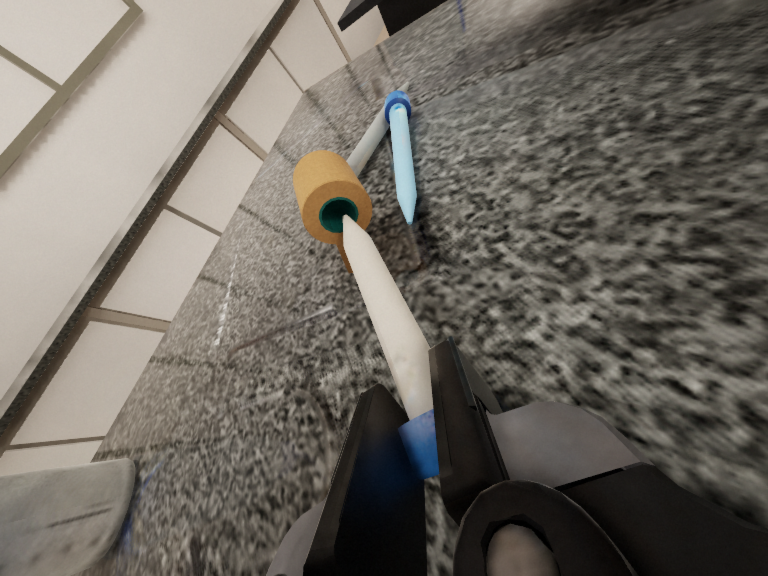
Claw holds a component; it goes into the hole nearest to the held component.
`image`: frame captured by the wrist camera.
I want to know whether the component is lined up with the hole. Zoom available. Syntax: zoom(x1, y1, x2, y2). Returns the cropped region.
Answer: zoom(290, 140, 400, 250)
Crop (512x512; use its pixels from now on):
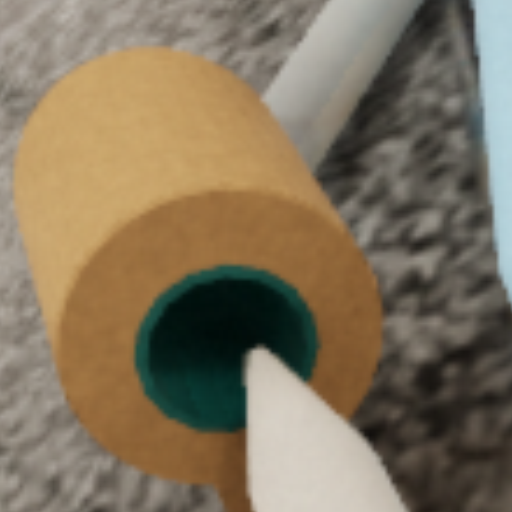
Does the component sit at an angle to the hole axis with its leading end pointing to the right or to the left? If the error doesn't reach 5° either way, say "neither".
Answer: neither
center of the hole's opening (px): [229, 353]
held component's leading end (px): [258, 359]
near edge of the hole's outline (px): [196, 284]
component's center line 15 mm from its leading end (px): [296, 441]
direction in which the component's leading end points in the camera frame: [-0.35, -0.74, 0.57]
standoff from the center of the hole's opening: 3 mm
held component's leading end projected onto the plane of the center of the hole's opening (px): [251, 345]
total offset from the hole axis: 3 mm
